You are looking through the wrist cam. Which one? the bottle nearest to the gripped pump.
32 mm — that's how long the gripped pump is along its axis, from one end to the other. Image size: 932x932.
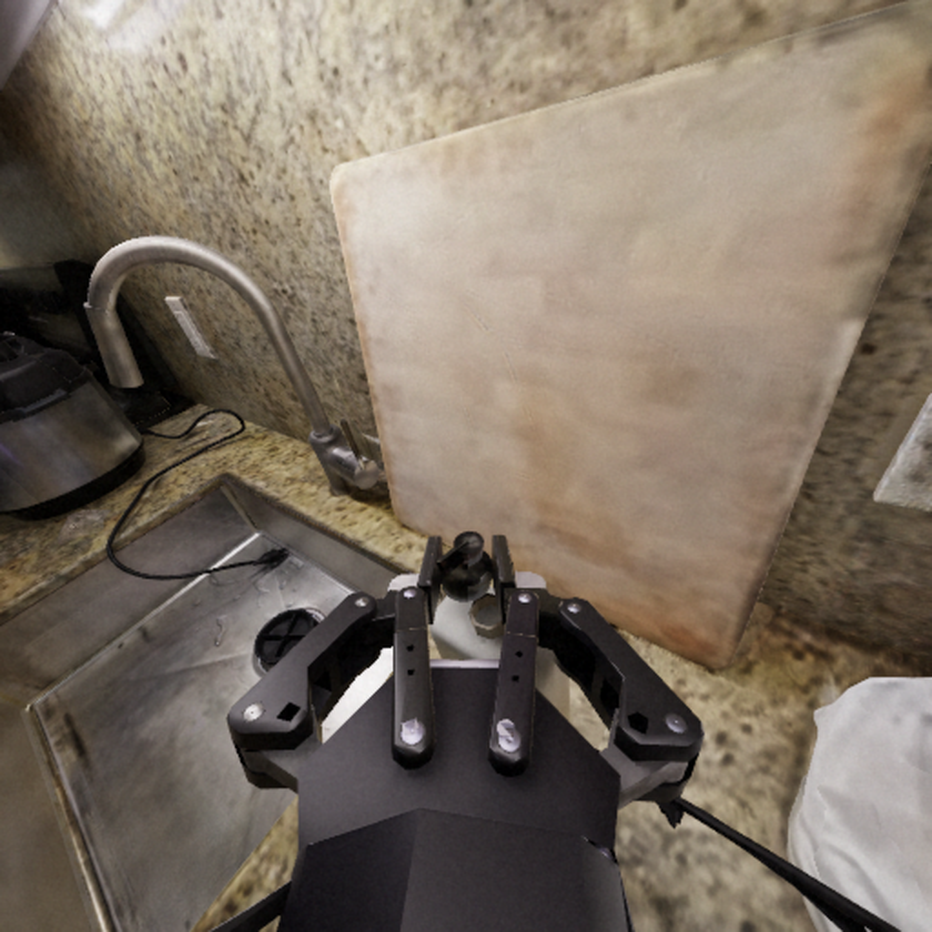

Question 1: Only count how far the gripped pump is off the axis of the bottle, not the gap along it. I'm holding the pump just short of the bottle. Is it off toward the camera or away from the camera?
It's off away from the camera.
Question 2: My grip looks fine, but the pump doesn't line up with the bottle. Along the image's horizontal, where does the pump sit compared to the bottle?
To the left of it.
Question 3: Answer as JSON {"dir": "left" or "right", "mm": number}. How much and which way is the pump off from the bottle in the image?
{"dir": "left", "mm": 7}
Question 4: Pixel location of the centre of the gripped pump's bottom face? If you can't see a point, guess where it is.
x=466, y=581
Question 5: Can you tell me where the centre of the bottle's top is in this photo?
x=488, y=610
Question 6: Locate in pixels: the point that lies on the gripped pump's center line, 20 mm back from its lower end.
x=467, y=556
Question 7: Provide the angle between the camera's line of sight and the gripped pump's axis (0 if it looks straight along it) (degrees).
36°
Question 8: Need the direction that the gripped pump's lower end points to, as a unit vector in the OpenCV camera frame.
[-0.03, 0.79, 0.61]
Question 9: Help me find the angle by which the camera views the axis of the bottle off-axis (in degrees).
33°
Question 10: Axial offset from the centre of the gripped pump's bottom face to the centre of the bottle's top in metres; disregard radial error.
0.006 m
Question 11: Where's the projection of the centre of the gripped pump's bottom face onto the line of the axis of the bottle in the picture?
x=487, y=603
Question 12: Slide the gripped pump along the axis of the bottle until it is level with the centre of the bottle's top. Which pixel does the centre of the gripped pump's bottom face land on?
x=468, y=588
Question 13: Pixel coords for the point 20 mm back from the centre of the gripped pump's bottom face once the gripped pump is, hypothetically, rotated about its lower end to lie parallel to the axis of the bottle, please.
x=459, y=556
